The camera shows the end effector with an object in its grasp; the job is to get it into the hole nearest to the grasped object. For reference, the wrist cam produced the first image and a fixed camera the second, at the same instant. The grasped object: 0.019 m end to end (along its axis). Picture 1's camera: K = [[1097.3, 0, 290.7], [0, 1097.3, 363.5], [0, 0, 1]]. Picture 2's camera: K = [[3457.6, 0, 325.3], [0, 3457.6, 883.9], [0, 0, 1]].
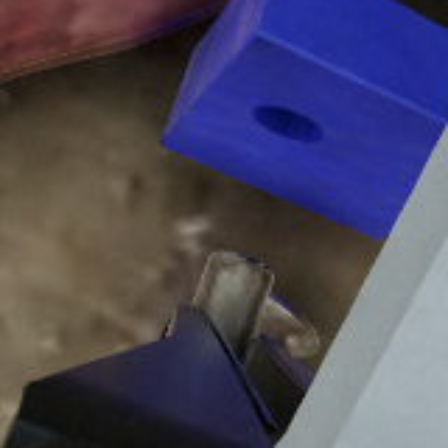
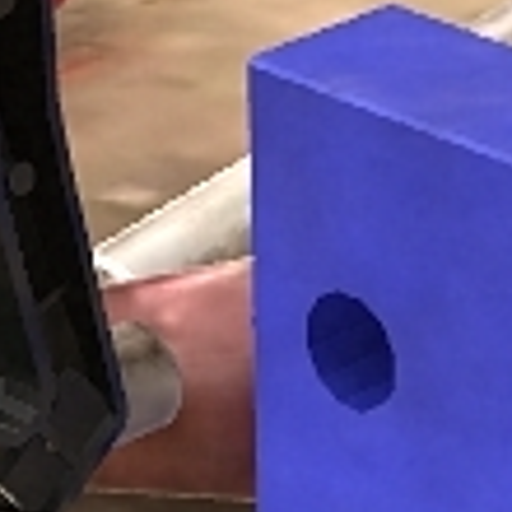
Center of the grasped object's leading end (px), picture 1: (243, 262)
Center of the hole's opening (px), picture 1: (287, 124)
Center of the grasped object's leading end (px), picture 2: (149, 371)
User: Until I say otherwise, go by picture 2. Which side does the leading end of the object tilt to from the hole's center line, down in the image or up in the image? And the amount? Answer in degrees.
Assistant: Down, 1 deg
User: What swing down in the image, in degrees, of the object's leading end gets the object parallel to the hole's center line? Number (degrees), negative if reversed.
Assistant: -1
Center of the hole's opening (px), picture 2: (350, 352)
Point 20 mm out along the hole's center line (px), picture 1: (246, 242)
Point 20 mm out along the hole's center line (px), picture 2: (194, 423)
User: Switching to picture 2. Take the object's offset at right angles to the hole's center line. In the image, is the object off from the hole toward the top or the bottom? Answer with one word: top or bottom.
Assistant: top
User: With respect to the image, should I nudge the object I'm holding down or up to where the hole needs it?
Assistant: down
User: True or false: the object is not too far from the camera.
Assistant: True
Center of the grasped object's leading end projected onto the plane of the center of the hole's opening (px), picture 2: (344, 285)
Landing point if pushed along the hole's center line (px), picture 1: (297, 110)
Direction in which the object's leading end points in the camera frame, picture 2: [0.72, -0.40, 0.57]
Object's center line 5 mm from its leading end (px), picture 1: (232, 294)
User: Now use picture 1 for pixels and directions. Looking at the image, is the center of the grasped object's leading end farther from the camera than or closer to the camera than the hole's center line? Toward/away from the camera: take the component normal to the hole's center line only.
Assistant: Closer
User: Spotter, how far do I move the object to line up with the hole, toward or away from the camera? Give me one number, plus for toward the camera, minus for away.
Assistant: -6.6 mm
